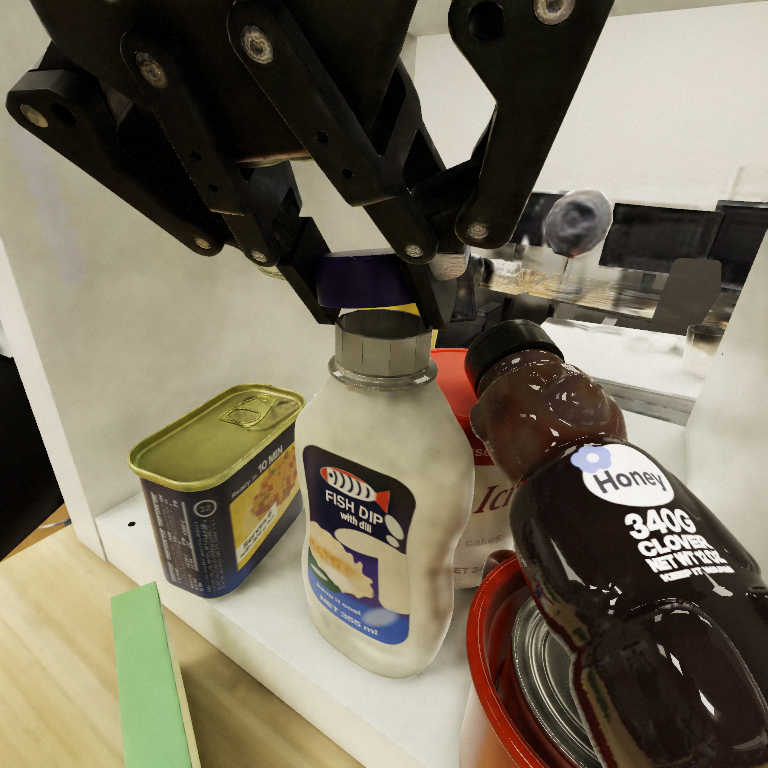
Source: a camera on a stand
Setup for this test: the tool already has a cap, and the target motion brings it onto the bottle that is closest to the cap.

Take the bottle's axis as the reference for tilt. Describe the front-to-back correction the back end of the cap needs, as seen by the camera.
Leaning toward the camera
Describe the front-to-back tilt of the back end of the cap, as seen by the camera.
Leaning away from the camera
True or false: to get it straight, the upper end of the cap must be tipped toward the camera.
True
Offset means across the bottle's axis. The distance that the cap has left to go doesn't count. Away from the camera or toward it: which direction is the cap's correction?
Toward the camera.
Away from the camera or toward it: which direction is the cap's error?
Away from the camera.
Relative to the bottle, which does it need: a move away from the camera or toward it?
toward
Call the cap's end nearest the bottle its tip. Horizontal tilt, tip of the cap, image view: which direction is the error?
Right
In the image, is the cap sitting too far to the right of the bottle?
No
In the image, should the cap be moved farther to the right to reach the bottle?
Yes
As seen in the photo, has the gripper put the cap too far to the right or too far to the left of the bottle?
It has put it too far to the left.
